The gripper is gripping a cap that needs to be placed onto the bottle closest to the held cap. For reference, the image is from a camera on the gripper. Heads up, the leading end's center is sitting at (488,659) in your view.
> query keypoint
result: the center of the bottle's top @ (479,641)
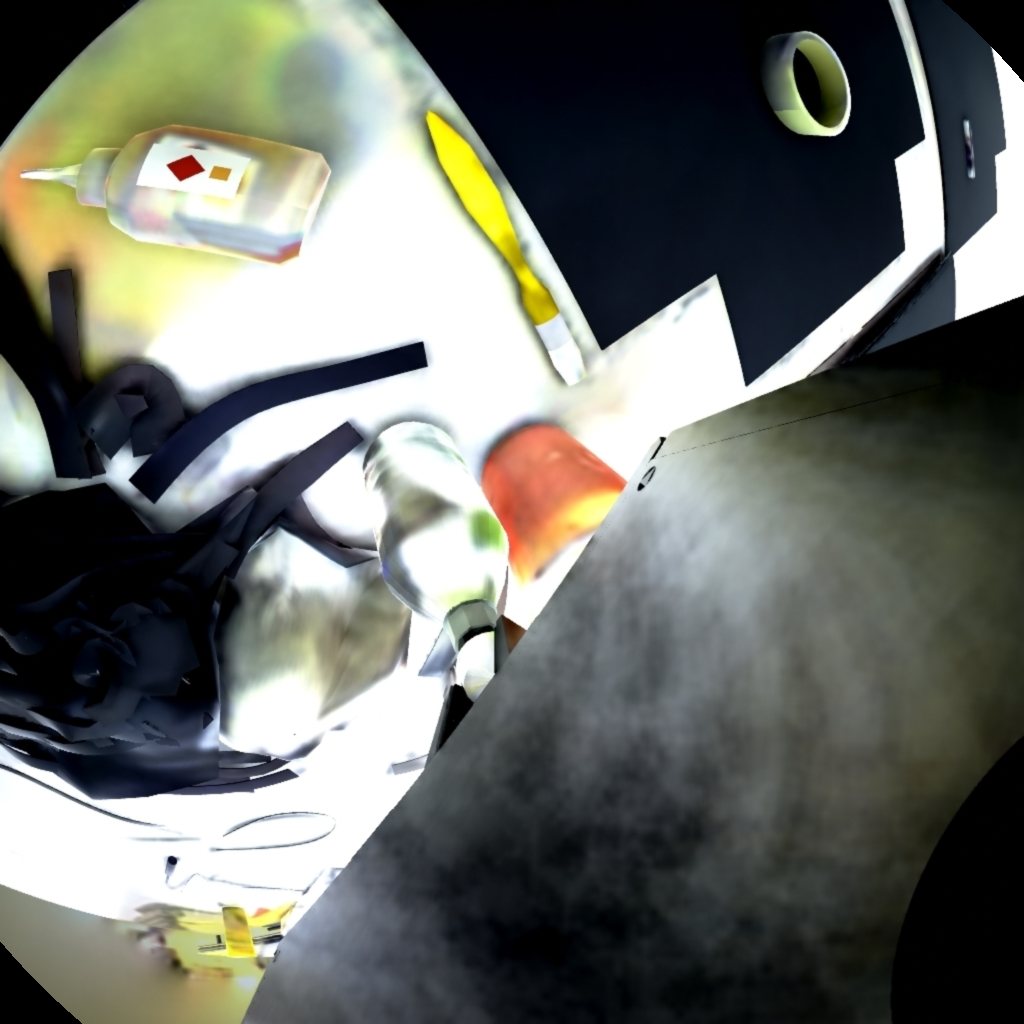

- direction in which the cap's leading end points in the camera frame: [-0.29, -0.22, 0.93]
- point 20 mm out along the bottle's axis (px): (495,676)
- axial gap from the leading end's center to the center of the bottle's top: 10.8 mm
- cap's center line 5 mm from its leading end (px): (491,665)
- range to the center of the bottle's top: 20.3 cm
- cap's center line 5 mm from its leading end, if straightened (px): (492,668)
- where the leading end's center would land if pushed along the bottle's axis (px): (480,640)

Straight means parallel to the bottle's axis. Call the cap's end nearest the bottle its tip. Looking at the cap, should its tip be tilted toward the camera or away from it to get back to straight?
toward

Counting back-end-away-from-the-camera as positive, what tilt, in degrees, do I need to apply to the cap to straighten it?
22 degrees
